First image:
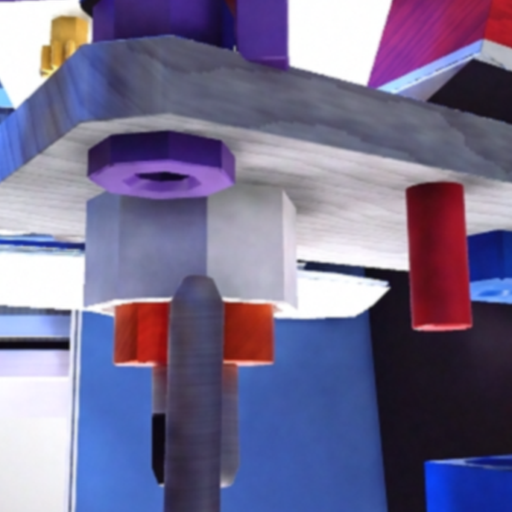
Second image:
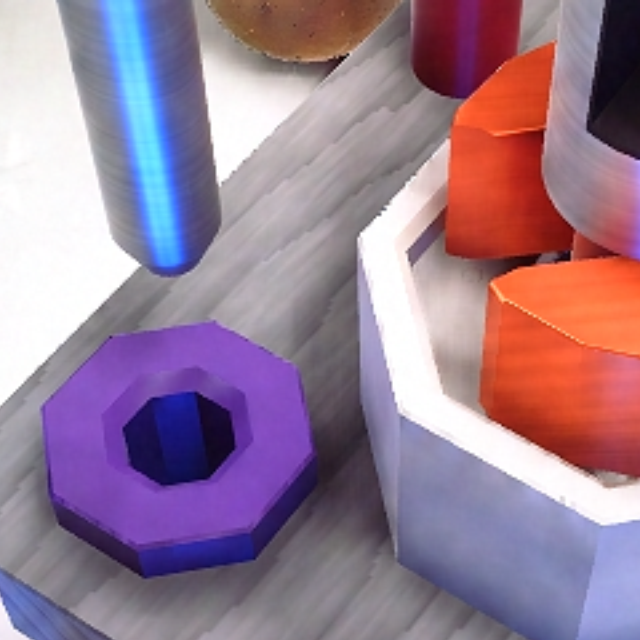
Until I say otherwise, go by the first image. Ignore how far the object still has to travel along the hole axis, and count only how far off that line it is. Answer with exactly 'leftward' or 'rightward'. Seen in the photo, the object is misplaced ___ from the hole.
rightward
